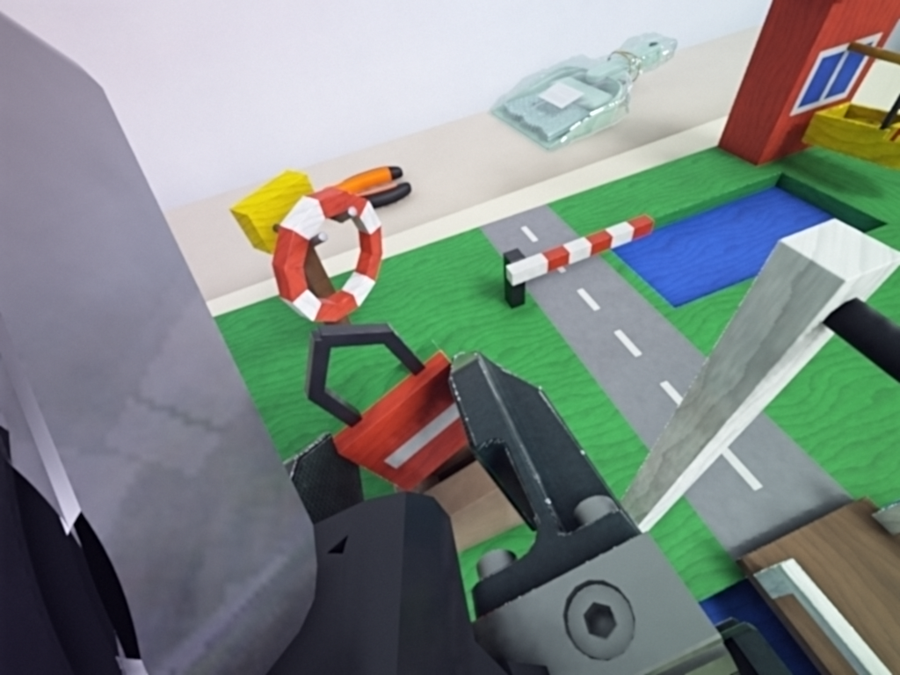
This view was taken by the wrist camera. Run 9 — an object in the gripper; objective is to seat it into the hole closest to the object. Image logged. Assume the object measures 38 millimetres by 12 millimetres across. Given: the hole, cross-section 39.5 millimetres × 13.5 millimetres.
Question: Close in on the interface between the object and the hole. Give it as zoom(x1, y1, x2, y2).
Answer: zoom(270, 240, 640, 610)
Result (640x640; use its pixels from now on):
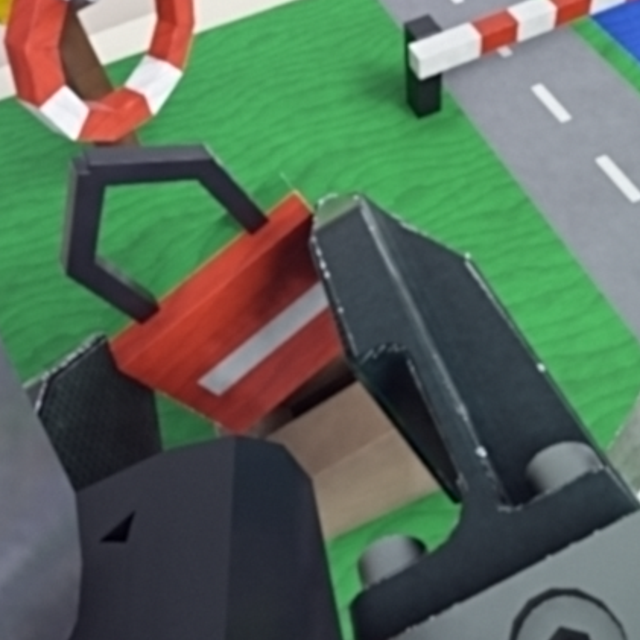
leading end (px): (300, 350)
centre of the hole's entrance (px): (324, 366)
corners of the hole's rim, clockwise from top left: (241, 385), (389, 292), (416, 345), (259, 441)
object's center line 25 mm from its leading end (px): (240, 298)
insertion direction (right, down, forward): [0.45, 0.48, 0.75]
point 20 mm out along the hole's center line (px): (279, 339)
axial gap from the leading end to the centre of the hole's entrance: 13 mm
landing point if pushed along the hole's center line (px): (328, 367)

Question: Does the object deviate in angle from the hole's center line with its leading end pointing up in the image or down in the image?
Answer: down

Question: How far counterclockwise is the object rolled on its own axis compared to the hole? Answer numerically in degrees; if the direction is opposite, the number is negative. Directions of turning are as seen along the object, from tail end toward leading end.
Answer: +11

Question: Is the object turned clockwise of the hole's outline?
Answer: No.

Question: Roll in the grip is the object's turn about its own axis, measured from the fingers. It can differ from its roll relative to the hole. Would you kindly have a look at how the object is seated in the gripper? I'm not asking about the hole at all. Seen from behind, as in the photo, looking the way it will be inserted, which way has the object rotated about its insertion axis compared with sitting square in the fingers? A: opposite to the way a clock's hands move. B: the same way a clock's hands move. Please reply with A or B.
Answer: A

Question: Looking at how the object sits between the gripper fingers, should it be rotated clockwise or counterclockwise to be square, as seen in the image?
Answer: Clockwise

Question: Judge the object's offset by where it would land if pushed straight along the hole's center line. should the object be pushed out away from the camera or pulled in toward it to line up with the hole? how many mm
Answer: pushed out away from the camera, 1 mm

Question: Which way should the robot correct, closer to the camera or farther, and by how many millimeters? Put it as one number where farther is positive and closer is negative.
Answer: +1 mm
